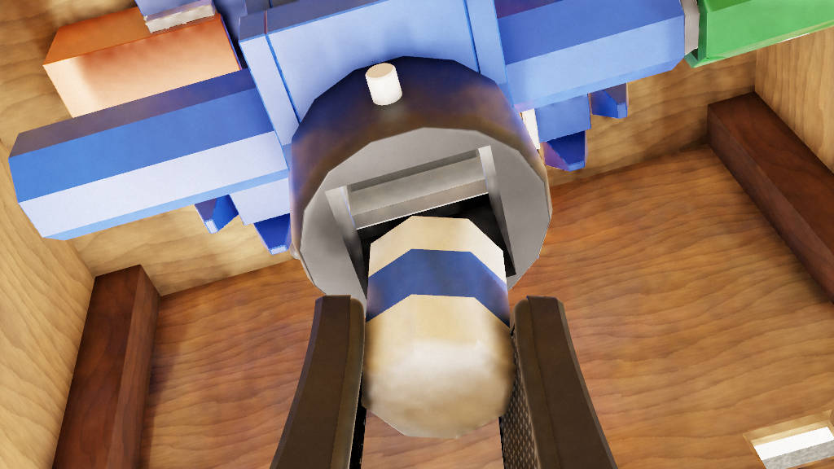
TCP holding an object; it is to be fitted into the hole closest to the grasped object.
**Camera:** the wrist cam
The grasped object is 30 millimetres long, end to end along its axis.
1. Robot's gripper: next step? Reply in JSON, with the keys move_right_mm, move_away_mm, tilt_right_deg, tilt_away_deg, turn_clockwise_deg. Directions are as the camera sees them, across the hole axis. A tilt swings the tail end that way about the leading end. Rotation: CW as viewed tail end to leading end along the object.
{"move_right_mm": -0.2, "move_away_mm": -1.8, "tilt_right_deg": 9, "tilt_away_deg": 1, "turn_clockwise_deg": 0}
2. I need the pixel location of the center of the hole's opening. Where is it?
(426, 235)
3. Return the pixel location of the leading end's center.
(434, 259)
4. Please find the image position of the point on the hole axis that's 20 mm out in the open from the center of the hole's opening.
(447, 316)
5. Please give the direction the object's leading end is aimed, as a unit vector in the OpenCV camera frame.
[0.00, -0.64, 0.76]
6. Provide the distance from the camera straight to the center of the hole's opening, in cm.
14.2 cm
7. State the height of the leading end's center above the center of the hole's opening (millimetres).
4.6
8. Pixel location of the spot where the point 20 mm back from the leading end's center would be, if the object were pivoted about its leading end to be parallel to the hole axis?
(456, 345)
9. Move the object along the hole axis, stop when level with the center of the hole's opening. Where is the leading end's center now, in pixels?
(430, 242)
